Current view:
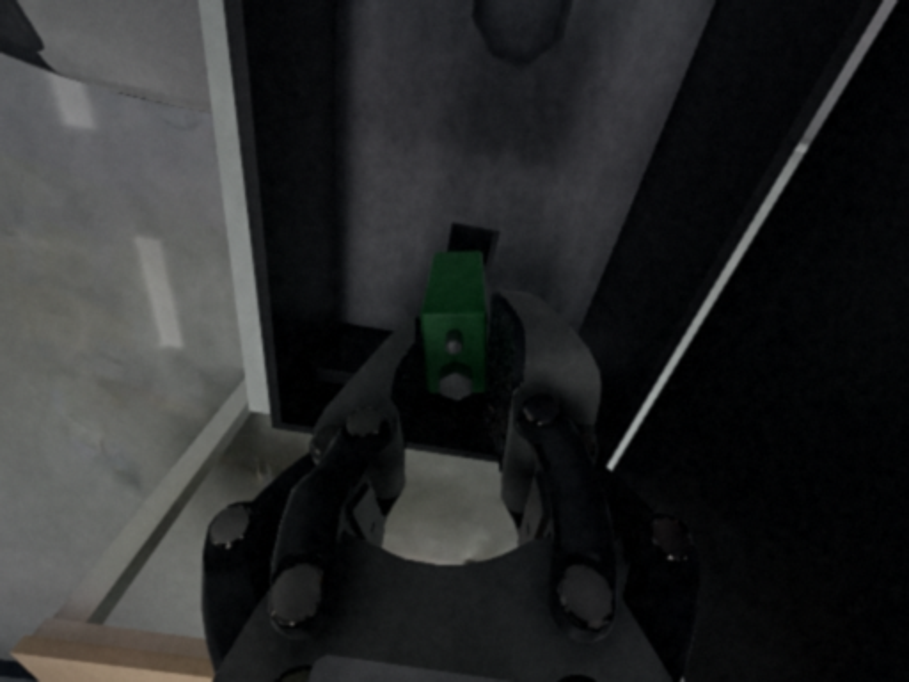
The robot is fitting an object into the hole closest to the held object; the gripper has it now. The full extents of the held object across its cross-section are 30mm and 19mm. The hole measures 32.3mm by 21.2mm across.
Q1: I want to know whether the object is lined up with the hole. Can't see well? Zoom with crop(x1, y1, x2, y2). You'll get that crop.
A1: crop(320, 140, 560, 380)
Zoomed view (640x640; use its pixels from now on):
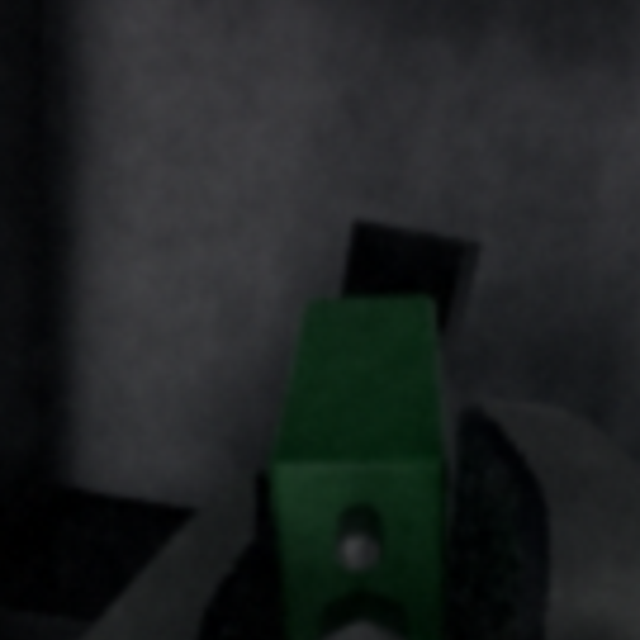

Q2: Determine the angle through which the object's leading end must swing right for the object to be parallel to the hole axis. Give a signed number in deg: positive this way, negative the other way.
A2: 1

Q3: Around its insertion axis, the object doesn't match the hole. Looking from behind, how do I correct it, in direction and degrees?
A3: Clockwise by 12°

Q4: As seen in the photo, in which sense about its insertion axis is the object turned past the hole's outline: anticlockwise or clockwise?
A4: anticlockwise

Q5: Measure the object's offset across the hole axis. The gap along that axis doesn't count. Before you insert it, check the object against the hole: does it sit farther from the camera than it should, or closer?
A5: Farther

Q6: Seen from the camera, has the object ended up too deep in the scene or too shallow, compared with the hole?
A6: Too deep

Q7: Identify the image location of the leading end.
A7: [372, 389]

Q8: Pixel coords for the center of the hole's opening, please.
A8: [398, 324]

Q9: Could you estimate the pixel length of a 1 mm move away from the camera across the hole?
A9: 5.7

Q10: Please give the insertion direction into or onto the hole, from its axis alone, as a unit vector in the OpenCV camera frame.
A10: [0.04, -0.54, 0.84]

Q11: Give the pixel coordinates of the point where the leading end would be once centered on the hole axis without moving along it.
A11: [397, 374]

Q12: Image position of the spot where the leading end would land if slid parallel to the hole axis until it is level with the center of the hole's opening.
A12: [375, 338]
